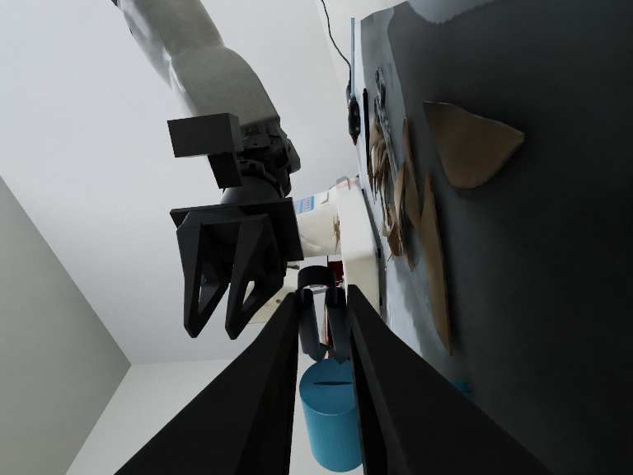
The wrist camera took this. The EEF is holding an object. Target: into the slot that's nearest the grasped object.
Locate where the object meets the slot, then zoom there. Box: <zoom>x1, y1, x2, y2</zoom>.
<zoom>210, 190, 430, 410</zoom>
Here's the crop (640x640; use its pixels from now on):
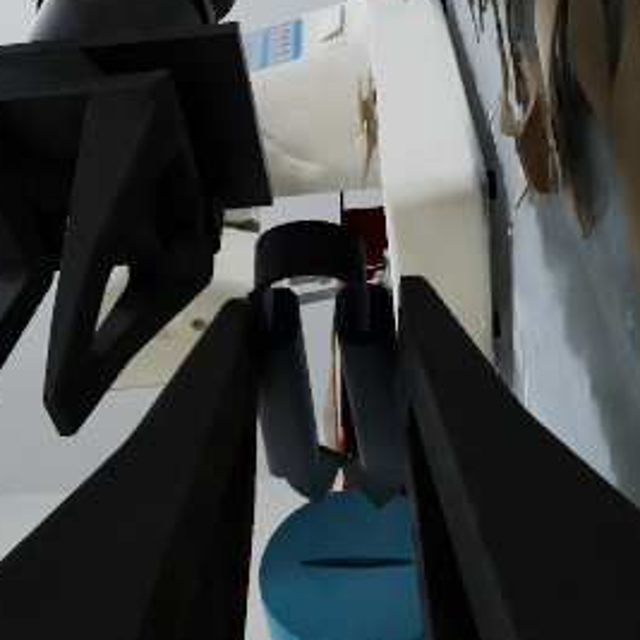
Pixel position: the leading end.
(348, 507)
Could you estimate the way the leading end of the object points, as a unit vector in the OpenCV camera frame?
[0.08, 0.60, 0.80]
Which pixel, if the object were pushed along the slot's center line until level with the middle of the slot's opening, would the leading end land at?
(356, 559)
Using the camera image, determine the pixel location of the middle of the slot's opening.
(356, 562)
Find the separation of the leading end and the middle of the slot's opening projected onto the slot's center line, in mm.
14.3 mm
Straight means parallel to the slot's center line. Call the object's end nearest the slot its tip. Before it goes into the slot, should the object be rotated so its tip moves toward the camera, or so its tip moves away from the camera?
It should be rotated so its tip moves toward the camera.
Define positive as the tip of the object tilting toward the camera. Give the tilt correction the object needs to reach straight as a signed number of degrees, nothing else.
30
